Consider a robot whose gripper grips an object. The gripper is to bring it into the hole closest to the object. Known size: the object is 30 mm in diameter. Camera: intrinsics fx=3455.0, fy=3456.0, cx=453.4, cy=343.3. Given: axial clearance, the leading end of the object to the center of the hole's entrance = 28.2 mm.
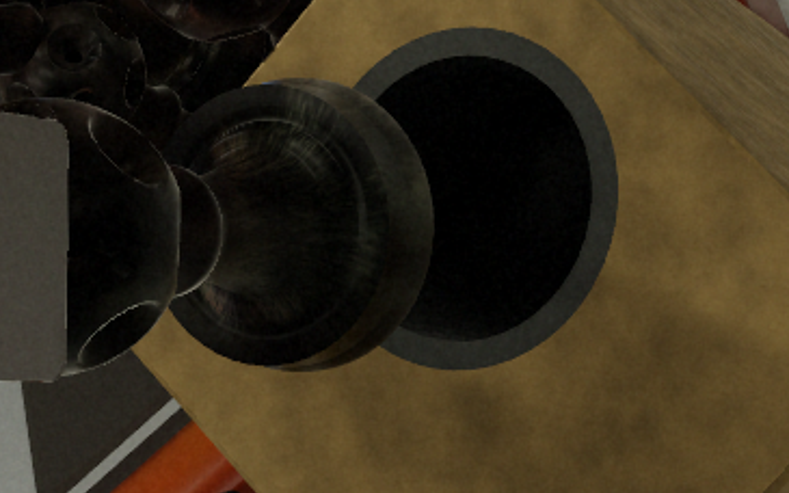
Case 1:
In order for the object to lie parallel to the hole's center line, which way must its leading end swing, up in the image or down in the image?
Down
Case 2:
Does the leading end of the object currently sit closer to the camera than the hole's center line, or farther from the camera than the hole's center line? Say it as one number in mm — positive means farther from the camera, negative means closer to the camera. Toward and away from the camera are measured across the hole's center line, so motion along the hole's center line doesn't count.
2.0
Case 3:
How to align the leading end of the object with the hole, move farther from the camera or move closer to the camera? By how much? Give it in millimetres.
Closer, 2.0 mm
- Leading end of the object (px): (308, 225)
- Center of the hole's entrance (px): (461, 198)
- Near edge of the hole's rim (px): (588, 222)
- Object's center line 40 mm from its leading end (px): (96, 226)
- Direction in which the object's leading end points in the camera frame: [0.45, -0.03, 0.89]
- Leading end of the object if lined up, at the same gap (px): (335, 172)
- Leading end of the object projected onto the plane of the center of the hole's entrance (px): (435, 247)
